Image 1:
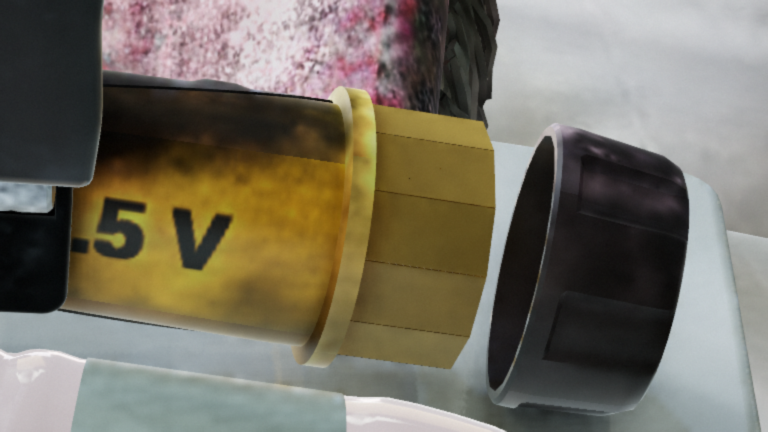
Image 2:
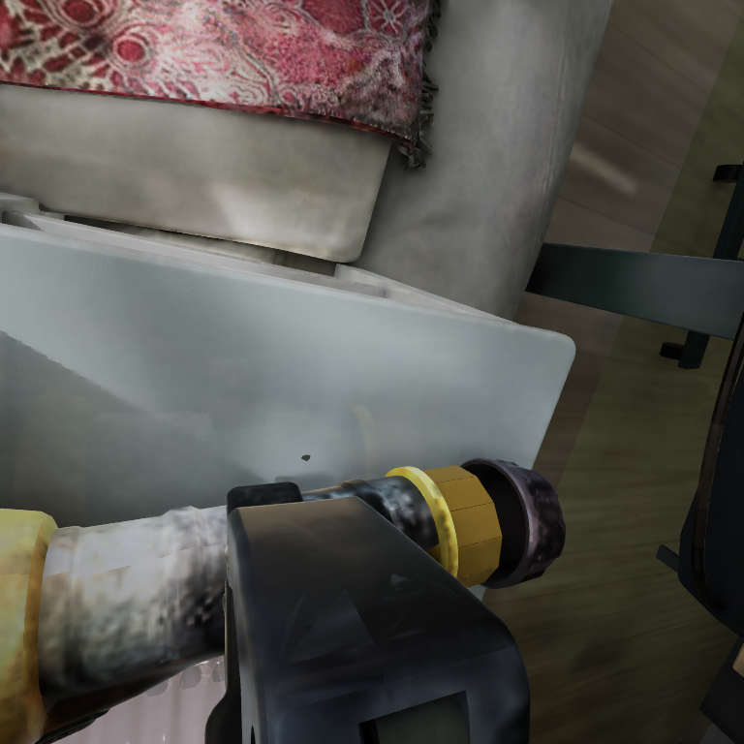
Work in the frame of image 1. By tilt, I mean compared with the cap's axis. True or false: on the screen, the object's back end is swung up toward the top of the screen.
False
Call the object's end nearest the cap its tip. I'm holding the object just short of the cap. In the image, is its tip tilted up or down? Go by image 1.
Up
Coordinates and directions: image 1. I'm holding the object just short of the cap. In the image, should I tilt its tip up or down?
Down
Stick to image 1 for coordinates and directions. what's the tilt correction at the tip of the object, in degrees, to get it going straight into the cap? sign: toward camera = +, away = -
+7°
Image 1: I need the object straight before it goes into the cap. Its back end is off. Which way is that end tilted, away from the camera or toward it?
Toward the camera.
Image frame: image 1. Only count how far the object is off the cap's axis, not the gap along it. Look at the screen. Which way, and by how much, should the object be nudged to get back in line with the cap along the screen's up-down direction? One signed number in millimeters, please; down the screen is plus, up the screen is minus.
+0.6 mm
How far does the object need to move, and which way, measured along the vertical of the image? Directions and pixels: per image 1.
0.6 mm toward the bottom
